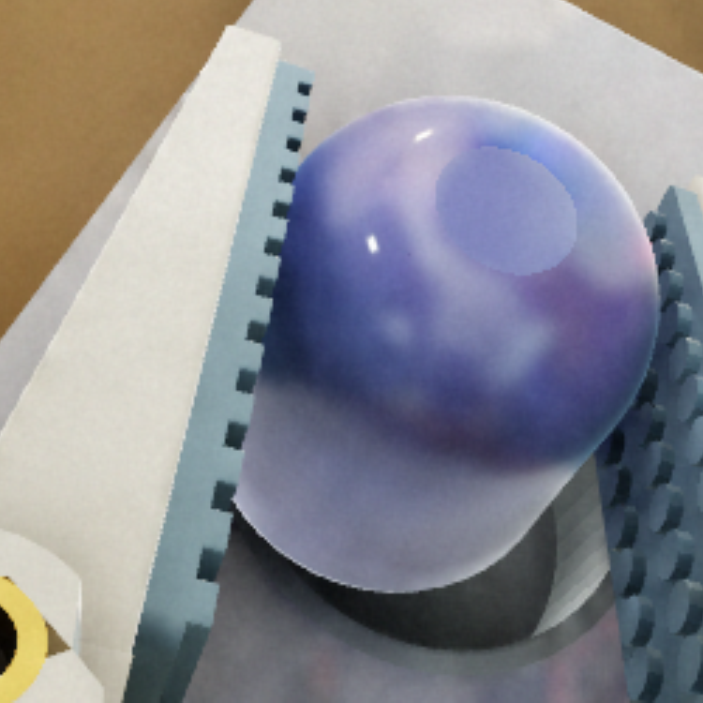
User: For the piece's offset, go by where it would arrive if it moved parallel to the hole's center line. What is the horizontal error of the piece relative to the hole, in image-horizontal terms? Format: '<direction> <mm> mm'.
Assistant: left 6.3 mm
